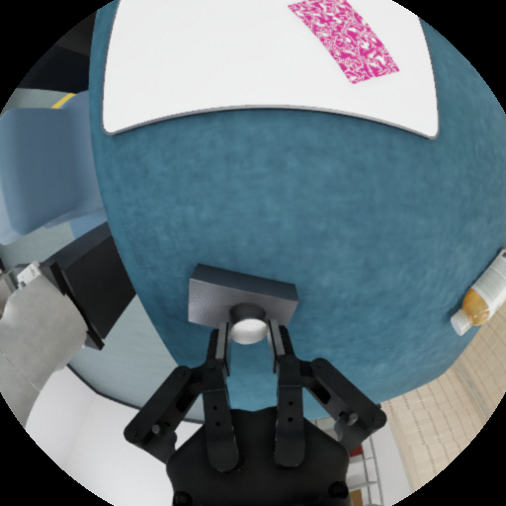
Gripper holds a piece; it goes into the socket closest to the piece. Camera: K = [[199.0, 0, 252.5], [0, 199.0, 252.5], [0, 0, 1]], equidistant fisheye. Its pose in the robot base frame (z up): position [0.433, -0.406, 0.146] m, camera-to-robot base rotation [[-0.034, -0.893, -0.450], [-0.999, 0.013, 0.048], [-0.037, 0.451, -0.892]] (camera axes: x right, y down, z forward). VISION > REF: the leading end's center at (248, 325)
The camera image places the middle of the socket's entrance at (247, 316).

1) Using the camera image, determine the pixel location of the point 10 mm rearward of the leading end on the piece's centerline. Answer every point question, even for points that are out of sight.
(249, 335)
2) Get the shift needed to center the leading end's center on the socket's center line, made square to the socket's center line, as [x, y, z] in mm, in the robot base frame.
[-5.4, 1.7, 0.0]
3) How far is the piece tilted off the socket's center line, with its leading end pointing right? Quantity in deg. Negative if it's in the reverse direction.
-11
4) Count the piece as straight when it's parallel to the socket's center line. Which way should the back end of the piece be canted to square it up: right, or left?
It should be canted left.
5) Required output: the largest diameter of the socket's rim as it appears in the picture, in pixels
39
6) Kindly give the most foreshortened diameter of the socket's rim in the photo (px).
27
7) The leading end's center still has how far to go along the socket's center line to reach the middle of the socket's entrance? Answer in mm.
15.4 mm
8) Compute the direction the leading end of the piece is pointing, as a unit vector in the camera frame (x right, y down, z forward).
[-0.15, -0.45, 0.88]
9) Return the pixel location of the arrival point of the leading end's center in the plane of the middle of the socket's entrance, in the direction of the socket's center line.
(249, 312)
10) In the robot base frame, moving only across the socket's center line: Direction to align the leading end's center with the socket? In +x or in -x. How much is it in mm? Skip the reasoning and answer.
5.4 mm -x
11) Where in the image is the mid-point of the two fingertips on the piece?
(249, 334)
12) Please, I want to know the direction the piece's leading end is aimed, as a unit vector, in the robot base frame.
[0.02, 0.19, -0.98]
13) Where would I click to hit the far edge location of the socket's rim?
(246, 329)
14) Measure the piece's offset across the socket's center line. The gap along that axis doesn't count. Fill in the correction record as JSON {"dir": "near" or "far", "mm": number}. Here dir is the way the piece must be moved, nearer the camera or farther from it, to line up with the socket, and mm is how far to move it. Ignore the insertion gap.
{"dir": "far", "mm": 5.5}
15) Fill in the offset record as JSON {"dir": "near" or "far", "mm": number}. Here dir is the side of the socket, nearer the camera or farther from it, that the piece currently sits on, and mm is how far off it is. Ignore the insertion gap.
{"dir": "near", "mm": 5.5}
